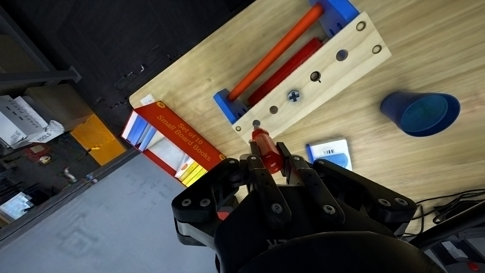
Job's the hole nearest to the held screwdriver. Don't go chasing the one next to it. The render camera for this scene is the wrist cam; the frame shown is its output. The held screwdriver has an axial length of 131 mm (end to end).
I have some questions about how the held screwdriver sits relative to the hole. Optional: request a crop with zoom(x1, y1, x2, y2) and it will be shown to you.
zoom(220, 70, 320, 170)
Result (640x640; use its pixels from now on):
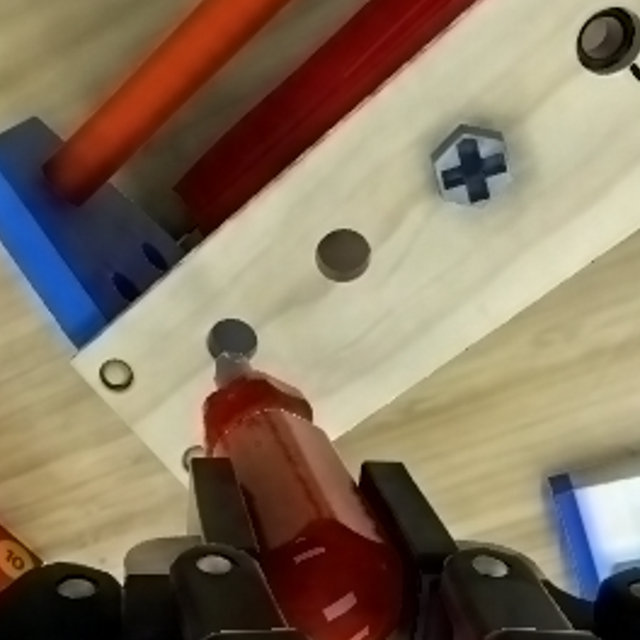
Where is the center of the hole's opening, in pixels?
(232, 342)
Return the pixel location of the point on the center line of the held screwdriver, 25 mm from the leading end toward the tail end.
(238, 386)
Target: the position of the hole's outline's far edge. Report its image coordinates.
(224, 364)
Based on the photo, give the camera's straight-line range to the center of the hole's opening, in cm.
28.4 cm
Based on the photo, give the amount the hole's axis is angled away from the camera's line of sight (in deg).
23
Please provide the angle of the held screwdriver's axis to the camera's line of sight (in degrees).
17
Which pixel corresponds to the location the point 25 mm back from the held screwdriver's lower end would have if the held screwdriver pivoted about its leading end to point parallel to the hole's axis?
(213, 396)
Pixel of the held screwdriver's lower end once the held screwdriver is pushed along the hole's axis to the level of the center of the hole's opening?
(235, 335)
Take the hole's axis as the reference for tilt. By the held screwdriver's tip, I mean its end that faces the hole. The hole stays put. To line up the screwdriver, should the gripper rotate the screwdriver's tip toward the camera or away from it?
Rotate the tip 10° toward the camera.
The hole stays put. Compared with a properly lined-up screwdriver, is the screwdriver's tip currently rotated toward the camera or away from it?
The tip is rotated 10° away from the camera.
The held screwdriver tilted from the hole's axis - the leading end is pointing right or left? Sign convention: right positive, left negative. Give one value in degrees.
-12
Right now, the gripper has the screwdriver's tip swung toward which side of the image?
Left
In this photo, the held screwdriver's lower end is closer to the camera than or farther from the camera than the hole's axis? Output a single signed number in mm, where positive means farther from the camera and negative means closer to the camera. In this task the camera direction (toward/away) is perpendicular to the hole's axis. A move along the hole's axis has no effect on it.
-2.6
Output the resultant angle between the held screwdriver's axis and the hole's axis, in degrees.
16
